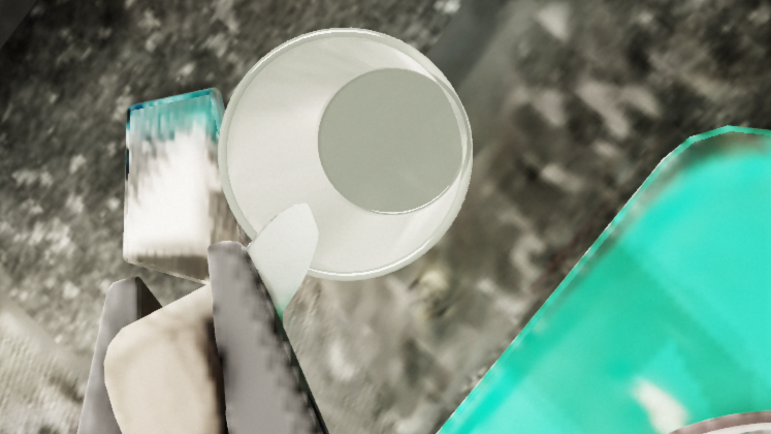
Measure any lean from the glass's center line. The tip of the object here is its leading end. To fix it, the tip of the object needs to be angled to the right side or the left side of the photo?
It needs to be angled to the right side.
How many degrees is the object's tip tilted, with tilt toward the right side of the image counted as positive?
-6°
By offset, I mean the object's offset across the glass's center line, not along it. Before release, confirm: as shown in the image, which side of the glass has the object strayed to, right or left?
Left
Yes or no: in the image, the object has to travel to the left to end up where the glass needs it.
No
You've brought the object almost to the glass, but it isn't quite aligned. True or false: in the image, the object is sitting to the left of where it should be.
True
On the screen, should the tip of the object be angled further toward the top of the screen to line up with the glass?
Yes
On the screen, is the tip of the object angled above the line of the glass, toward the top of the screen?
No
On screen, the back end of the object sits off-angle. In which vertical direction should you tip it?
Down
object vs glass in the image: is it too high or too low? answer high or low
low
